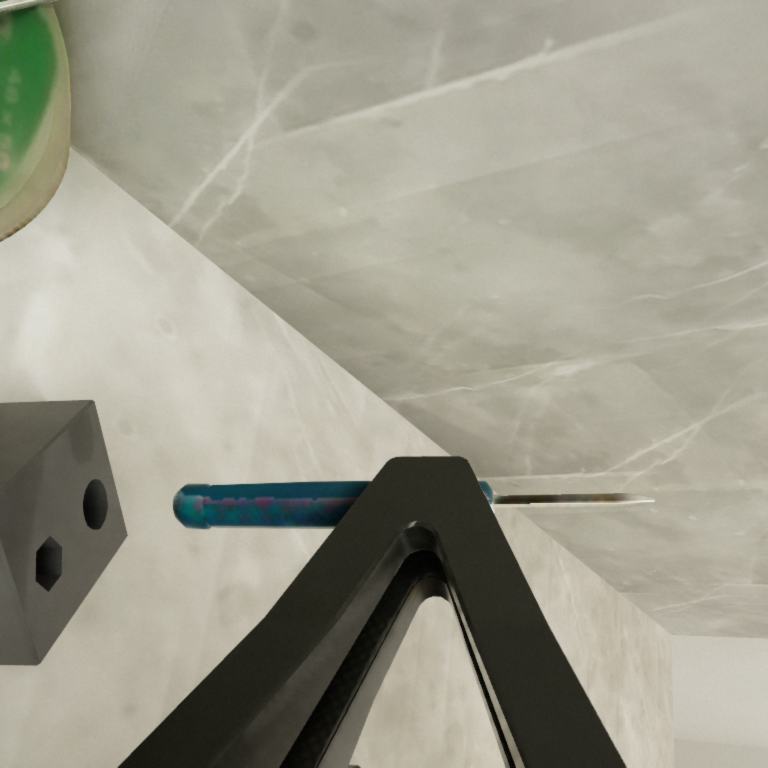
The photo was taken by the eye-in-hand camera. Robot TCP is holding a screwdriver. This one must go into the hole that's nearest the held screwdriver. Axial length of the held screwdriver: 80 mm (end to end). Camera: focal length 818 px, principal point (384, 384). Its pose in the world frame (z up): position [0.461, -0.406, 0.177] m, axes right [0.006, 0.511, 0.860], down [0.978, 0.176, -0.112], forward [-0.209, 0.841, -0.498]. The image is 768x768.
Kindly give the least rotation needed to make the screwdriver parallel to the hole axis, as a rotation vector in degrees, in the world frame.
[-4, 0, 0]
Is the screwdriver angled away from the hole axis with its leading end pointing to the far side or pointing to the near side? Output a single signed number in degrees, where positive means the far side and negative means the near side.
+4
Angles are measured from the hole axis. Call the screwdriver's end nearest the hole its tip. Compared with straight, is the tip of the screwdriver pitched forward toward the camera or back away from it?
The tip is pitched back away from the camera.
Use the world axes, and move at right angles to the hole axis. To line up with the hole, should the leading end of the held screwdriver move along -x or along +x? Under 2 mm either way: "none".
none
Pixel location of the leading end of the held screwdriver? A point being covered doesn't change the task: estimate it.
(177, 506)
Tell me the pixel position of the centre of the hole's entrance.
(95, 505)
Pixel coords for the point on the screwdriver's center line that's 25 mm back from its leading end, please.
(314, 504)
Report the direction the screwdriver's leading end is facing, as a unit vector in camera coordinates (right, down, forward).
[-0.98, 0.04, 0.20]
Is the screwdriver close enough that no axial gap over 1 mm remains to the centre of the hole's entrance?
no
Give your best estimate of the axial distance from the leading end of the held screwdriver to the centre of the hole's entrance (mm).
15.3
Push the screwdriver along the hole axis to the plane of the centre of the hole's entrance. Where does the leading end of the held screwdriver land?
(95, 507)
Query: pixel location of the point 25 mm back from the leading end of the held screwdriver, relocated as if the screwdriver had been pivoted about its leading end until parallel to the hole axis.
(316, 503)
